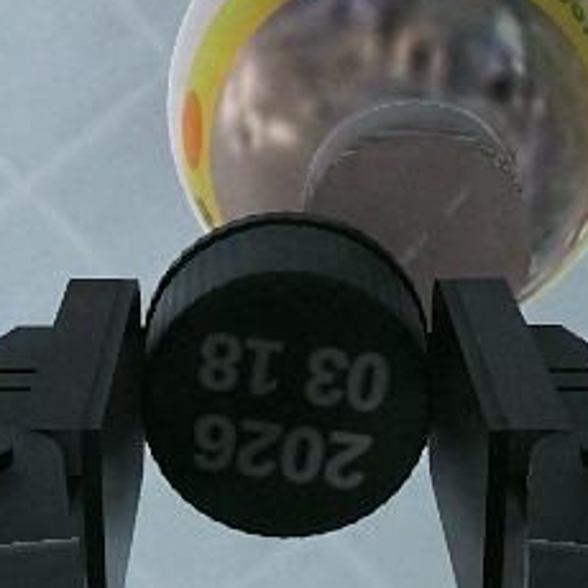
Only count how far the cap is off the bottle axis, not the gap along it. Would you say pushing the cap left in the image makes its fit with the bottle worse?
Yes

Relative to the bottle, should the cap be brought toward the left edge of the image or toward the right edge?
It should be brought toward the right edge.

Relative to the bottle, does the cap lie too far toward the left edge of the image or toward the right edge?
It lies too far toward the left edge.

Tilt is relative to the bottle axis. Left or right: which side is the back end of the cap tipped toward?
Right

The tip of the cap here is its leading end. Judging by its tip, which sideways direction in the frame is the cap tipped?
Left

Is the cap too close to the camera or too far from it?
Too far

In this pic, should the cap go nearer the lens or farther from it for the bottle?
Nearer

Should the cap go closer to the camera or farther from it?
Closer
